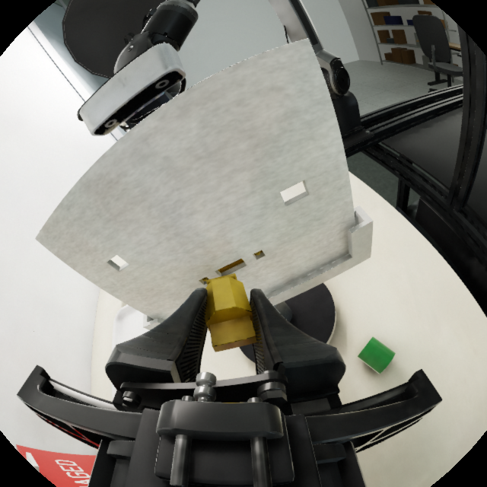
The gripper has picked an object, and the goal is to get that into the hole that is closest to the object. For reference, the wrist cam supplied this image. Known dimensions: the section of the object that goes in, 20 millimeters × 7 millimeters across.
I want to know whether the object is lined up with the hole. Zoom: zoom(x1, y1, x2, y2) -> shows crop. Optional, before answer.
zoom(130, 230, 290, 390)
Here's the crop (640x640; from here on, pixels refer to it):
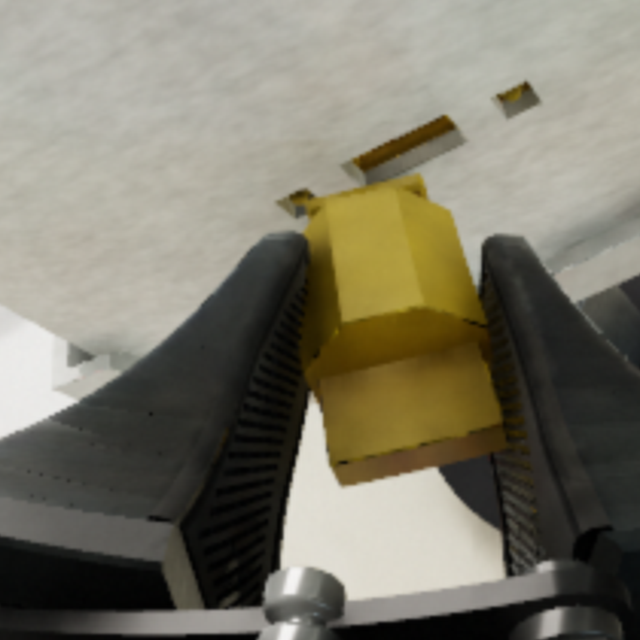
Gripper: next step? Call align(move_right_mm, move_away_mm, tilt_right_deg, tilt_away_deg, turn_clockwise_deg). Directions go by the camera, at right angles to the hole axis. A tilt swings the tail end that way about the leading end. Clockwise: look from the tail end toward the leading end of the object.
align(7.8, 5.6, -2, 14, -21)
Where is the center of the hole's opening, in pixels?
(404, 155)
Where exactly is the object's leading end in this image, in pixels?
(366, 198)
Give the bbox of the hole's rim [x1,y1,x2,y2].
[341, 117, 466, 190]
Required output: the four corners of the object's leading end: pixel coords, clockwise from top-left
(303, 196), (420, 168), (428, 200), (314, 227)
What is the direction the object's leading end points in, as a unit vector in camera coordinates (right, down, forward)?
[-0.20, -0.48, 0.85]
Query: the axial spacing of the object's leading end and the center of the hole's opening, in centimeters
1.27
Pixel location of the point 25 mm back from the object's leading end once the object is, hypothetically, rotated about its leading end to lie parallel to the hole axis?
(388, 327)
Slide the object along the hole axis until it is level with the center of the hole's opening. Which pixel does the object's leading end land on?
(357, 142)
